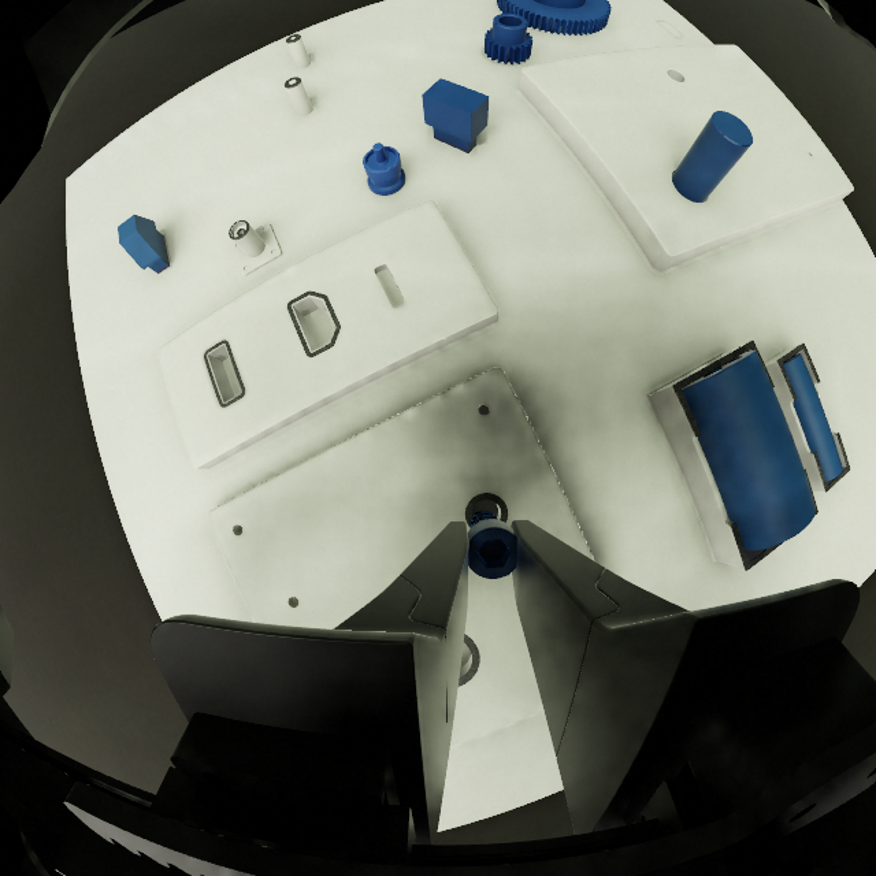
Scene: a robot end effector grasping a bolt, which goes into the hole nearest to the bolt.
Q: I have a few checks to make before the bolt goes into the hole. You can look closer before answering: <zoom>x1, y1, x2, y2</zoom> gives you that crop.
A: <zoom>400, 450, 540, 590</zoom>
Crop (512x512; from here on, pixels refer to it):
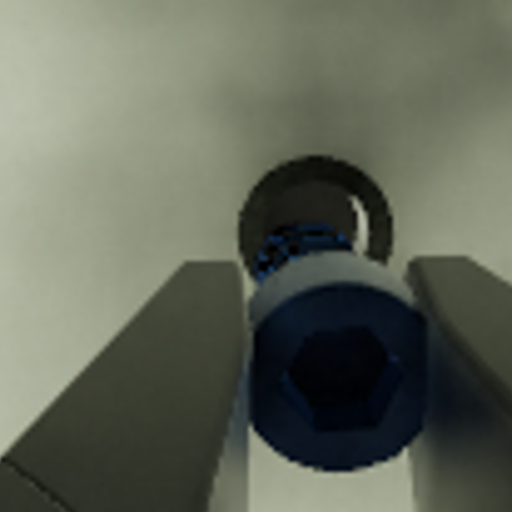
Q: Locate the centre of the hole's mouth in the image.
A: (315, 234)
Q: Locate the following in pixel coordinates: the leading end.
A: (304, 268)
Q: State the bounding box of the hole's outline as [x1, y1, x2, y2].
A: [262, 181, 367, 286]
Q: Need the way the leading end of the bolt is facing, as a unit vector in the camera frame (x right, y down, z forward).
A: [0.03, -0.05, 1.00]
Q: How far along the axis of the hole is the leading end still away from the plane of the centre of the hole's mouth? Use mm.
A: Unclear when looking along the axis: roughly 3 to 18 mm. A look from the side would settle it.
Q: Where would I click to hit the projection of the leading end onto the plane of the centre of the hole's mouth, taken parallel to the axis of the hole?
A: (301, 260)
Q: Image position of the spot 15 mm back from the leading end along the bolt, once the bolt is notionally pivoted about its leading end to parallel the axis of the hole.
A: (315, 294)
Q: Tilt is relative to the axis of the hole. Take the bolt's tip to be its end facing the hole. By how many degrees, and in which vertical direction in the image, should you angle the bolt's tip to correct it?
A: 7° down
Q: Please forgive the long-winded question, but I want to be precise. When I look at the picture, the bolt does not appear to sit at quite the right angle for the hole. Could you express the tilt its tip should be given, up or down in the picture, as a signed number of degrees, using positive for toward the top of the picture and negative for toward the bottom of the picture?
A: -7°
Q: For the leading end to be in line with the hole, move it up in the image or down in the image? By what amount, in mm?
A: 2.1 mm up
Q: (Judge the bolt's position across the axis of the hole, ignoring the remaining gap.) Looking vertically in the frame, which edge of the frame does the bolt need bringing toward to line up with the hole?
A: The top edge
